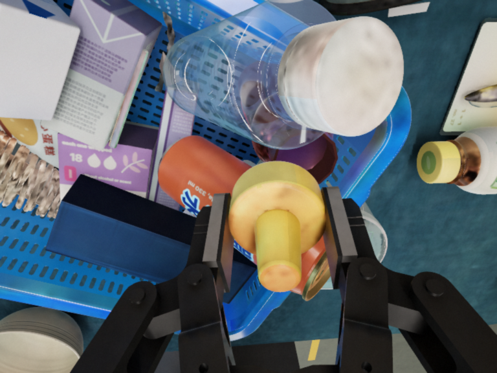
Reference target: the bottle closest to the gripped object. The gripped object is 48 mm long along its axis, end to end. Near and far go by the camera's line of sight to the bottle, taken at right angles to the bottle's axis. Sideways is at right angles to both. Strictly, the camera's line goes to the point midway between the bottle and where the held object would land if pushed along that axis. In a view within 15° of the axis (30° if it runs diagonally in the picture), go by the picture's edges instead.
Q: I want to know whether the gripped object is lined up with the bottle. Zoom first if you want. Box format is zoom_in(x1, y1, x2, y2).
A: zoom_in(160, 100, 370, 310)
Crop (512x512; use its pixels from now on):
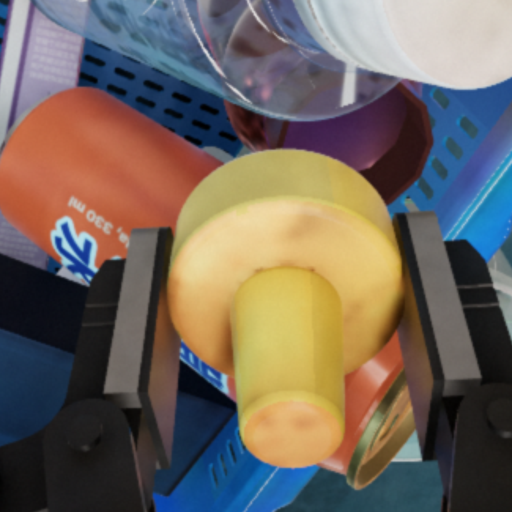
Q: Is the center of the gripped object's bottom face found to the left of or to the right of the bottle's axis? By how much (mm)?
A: left, 19.9 mm
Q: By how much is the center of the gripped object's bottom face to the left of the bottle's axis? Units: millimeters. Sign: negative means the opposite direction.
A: 19.9
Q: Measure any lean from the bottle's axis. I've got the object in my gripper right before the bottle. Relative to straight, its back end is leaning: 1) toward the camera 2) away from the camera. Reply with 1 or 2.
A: 1
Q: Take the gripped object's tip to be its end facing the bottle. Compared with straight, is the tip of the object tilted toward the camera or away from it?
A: The tip is tilted 3° away from the camera.
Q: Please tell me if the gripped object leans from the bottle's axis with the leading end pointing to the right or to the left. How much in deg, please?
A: right, 6°
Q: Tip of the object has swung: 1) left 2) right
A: 2
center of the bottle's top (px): (354, 149)
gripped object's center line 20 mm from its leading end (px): (285, 308)
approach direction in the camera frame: [-0.08, -0.54, 0.84]
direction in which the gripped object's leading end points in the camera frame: [0.04, -0.53, 0.84]
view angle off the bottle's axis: 32°
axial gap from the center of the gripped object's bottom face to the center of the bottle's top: 27.3 mm
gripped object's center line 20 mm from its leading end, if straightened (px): (300, 308)
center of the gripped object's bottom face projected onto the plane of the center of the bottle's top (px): (263, 169)
